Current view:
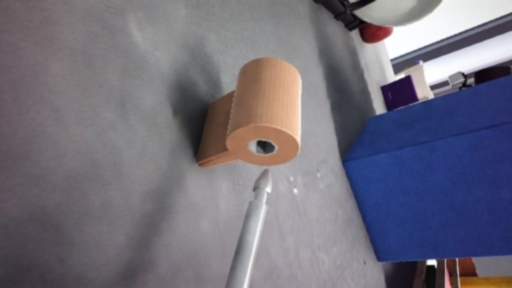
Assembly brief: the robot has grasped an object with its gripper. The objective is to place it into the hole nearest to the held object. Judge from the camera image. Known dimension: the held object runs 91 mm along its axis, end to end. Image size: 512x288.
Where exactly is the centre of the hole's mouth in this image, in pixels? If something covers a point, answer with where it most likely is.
(262, 147)

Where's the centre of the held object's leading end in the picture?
(266, 170)

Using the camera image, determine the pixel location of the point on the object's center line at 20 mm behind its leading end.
(256, 211)

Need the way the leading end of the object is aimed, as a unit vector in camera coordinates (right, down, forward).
[0.22, -0.70, 0.68]

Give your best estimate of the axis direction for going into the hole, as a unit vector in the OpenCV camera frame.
[0.10, -0.83, 0.55]

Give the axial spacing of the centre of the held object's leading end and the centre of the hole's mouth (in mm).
10.0

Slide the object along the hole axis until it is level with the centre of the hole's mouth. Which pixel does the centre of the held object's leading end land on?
(268, 150)

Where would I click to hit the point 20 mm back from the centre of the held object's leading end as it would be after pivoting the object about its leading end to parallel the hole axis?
(262, 217)

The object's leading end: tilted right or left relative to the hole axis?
Right

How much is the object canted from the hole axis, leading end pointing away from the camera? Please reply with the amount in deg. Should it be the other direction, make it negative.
+10

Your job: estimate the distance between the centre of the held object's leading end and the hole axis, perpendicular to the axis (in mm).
3.2
